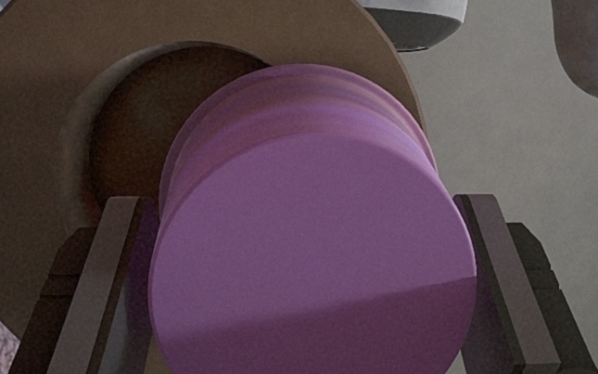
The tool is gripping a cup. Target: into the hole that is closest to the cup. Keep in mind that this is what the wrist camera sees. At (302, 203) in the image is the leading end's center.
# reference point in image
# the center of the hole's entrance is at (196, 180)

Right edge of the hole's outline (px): (333, 177)
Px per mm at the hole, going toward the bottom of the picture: 3.9
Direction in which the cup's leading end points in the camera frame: [-0.11, -0.18, 0.98]
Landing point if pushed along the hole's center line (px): (301, 197)
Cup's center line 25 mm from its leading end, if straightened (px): (309, 229)

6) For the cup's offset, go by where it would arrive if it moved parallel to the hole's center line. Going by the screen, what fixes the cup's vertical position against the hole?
Bring it higher

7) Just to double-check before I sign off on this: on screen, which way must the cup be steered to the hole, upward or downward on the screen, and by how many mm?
Upward, 5 mm

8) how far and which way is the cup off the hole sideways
26 mm right

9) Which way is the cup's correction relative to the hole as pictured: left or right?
Left

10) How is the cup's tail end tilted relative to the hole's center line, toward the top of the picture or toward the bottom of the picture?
Down

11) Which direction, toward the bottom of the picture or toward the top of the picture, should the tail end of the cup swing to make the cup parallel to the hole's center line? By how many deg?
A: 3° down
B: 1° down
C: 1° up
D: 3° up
D

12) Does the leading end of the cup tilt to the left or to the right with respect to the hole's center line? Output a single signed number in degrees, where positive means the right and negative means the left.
+1
